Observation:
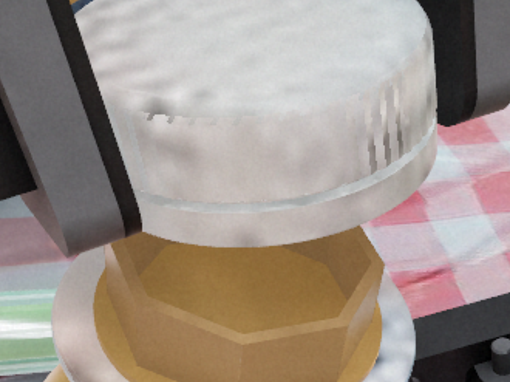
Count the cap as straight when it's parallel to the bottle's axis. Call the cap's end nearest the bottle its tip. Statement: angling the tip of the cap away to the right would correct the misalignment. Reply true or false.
false

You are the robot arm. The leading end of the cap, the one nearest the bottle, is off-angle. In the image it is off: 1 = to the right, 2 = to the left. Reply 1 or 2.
1

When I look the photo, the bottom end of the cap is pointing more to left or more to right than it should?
right

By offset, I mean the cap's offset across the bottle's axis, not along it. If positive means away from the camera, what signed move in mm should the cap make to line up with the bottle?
-3 mm

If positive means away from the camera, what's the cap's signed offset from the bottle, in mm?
+3 mm

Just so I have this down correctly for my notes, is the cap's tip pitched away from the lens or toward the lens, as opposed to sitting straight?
Toward

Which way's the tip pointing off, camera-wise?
Toward the camera.

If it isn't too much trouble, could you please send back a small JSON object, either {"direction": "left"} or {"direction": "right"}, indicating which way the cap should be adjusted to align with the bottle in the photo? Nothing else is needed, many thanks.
{"direction": "left"}
